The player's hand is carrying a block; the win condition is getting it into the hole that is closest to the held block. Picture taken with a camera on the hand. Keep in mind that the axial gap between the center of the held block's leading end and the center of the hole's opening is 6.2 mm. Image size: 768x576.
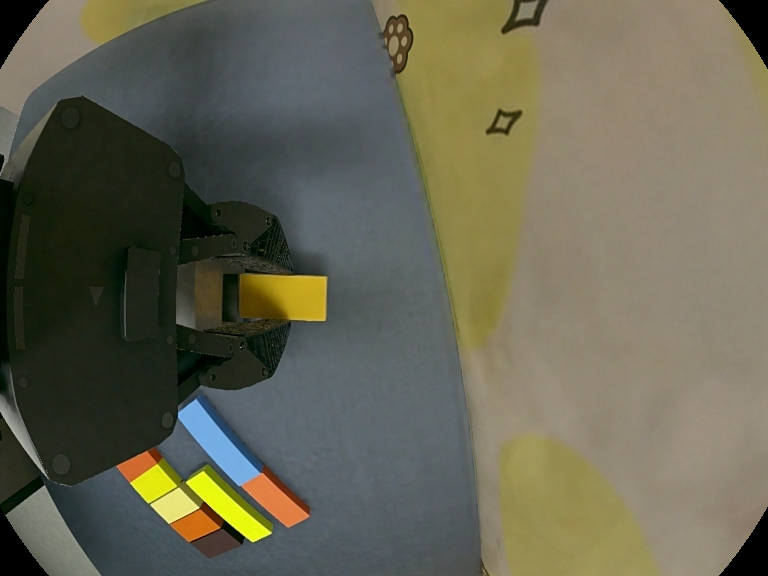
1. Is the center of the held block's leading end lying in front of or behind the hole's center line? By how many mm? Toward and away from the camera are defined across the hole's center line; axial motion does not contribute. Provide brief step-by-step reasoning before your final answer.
Leading end at (242, 294), hole at (230, 298)
Gap along the axis ≈ 6.2 mm
Pushed straight in, it lands at (234, 294)
Its miss has a component of 4.5 px away from the viewer
Scale that way ≈ 0.75 px/mm
Offset = 4.5 / 0.75 = 6.0 mm
So: 6.0 mm behind
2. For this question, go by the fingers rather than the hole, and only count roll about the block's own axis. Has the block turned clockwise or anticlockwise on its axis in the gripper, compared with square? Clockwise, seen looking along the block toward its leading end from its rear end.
anticlockwise
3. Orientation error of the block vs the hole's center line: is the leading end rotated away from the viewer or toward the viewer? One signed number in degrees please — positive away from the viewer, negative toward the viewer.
-11
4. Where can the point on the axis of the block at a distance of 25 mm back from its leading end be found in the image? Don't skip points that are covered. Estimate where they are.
(277, 296)
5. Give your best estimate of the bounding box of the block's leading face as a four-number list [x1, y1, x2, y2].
[239, 273, 245, 317]
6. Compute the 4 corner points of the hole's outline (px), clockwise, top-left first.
(223, 272), (238, 274), (236, 322), (222, 325)
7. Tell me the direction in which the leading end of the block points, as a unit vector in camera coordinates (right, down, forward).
[-0.99, -0.04, -0.14]
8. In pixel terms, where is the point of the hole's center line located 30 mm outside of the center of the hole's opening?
(270, 300)
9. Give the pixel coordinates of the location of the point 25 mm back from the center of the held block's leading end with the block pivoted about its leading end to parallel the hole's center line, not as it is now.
(275, 296)
